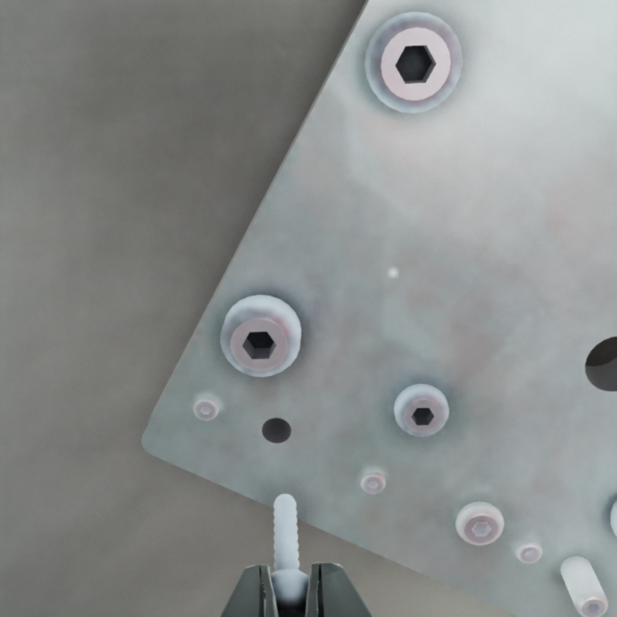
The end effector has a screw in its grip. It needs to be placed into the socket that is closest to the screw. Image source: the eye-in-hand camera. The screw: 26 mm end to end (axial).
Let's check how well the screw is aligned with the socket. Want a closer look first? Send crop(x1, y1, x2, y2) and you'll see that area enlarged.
crop(170, 327, 460, 617)
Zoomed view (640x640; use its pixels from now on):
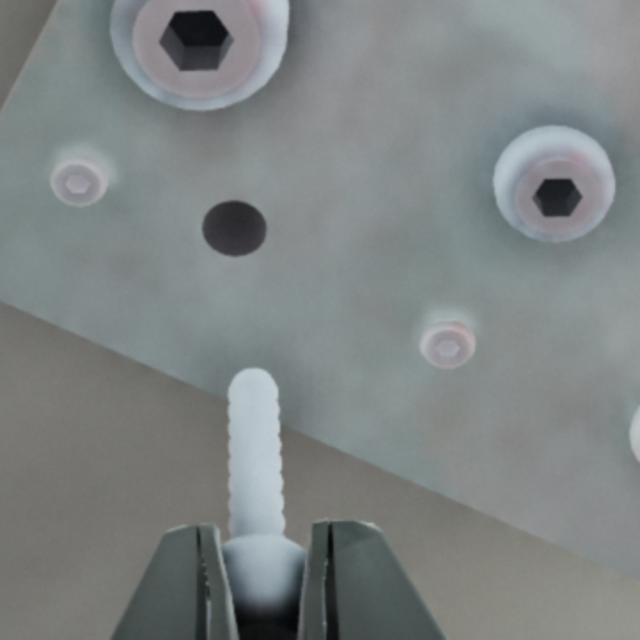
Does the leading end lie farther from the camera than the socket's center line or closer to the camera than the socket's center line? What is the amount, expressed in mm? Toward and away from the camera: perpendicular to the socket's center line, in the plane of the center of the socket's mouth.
Farther, 7 mm
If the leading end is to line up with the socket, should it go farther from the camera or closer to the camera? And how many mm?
Closer, 7 mm
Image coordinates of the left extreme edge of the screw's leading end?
(227, 384)
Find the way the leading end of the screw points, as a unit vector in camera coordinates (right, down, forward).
[-0.05, -0.38, 0.92]
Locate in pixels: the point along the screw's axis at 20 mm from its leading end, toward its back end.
(258, 590)
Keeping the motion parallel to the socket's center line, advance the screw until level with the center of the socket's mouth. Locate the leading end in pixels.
(259, 310)
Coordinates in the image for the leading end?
(253, 385)
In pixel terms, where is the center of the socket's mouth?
(234, 228)
